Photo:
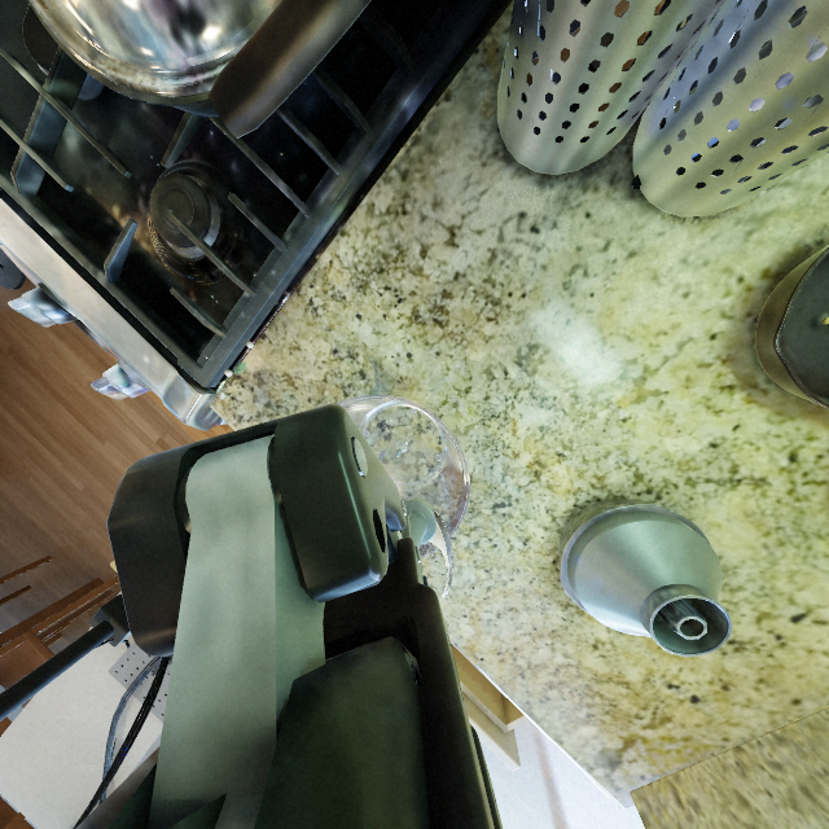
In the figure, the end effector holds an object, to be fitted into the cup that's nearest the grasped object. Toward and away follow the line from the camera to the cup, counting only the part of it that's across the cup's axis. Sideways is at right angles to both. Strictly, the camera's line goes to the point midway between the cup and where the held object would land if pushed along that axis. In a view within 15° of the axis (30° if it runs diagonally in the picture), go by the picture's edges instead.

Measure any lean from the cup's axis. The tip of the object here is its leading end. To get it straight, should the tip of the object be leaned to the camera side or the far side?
Lean it 5° to the camera side.

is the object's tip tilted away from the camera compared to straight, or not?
yes

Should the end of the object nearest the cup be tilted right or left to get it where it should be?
left

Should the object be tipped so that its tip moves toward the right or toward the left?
Its tip should move toward the left.

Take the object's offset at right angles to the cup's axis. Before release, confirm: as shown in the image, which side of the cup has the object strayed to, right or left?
Right

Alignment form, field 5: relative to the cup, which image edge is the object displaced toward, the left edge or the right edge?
Right edge
